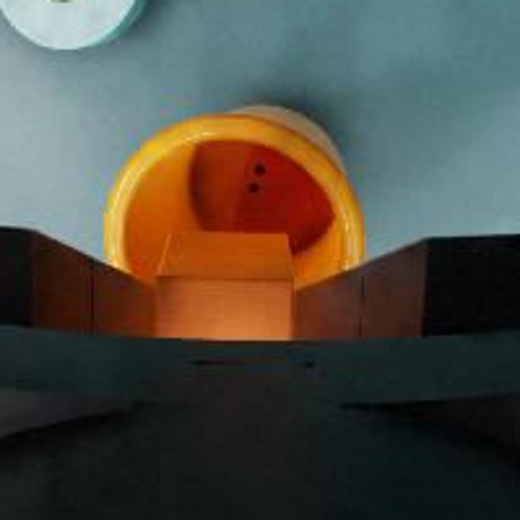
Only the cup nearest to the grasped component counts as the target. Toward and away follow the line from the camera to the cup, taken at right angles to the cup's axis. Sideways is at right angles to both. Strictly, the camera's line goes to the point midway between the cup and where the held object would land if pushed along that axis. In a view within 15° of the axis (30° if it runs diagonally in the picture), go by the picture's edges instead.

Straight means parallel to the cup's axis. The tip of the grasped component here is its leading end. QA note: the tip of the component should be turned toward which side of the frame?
Right
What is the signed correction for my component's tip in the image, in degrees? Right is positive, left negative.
9°
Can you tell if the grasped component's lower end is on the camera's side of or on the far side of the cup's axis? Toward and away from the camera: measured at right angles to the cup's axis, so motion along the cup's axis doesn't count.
Far side
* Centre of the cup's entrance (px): (229, 248)
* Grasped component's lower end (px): (227, 284)
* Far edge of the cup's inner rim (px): (182, 334)
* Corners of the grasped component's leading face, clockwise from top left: (169, 230), (287, 232), (282, 333), (170, 331)
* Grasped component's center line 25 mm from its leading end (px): (224, 337)
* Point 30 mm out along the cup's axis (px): (198, 302)
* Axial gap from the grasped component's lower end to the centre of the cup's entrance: 2 mm
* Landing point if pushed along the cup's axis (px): (229, 280)
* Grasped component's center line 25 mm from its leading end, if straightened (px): (202, 333)
